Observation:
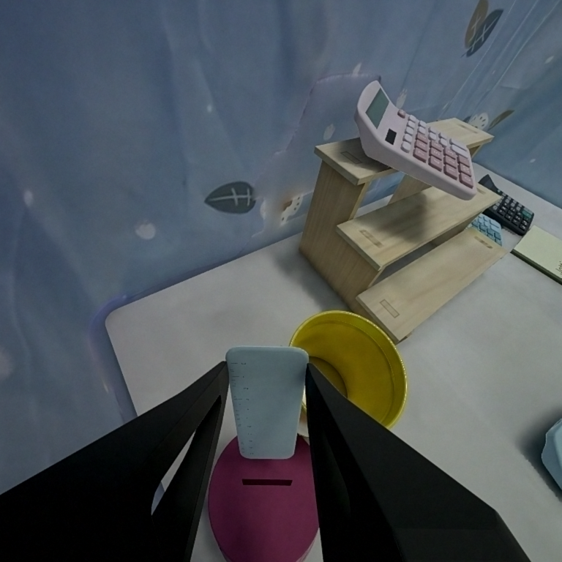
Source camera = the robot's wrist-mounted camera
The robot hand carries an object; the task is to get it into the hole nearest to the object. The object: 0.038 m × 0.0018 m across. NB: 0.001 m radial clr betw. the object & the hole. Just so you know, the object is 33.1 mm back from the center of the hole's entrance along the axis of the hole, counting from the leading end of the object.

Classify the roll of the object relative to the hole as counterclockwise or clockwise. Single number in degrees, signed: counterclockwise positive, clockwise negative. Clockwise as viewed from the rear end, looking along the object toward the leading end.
1
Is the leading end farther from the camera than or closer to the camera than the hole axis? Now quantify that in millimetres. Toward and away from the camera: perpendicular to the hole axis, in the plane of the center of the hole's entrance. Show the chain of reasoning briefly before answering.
Leading end at (267, 458), hole at (267, 482)
Gap along the axis ≈ 33.1 mm
Pushed straight in, it lands at (267, 477)
Its miss has a component of 4.7 px farther from the camera
Scale that way ≈ 1.58 px/mm
Offset = 4.7 / 1.58 = 3.0 mm
Answer: Farther, 3.0 mm
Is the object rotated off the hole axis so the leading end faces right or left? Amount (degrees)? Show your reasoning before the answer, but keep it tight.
Leading end at (267, 458)
50 mm back along its center line: (267, 425)
If it were straight, that would be at (265, 420)
The difference has a component of 1.1 px right
At about 1.65 px/mm, that's 1.1 / 1.65 = 0.7 mm
Its rear end leans asin(0.7 / 50) = 1° that way, so its leading end points left
Answer: Left, 1°
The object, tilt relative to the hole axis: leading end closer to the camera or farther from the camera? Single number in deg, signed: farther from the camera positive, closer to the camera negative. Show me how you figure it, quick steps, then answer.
Leading end at (267, 458)
50 mm back along its center line: (267, 425)
If it were straight, that would be at (265, 420)
The difference has a component of 5.0 px closer to the camera
At about 1.7 px/mm, that's 5.0 / 1.7 = 2.9 mm
Its rear end leans asin(2.9 / 50) = 3° that way, so its leading end points farther from the camera
Answer: 3
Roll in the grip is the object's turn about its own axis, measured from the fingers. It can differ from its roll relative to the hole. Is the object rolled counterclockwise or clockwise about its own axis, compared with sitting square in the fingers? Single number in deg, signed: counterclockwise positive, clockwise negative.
1
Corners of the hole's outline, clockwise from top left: (241, 478), (292, 479), (292, 485), (241, 484)
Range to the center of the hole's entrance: 24.1 cm
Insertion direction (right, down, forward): [-0.02, 0.86, 0.51]
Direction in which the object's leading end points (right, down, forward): [-0.03, 0.83, 0.56]
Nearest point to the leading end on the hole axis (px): (266, 463)
